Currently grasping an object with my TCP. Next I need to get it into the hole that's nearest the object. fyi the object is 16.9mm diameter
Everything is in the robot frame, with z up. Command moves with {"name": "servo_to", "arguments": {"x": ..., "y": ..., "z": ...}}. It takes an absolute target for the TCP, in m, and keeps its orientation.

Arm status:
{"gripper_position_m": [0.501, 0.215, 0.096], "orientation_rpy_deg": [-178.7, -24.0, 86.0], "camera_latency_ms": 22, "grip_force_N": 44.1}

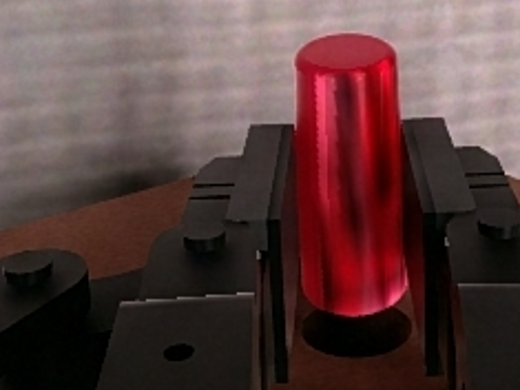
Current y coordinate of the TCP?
0.215 m
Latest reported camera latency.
22 ms
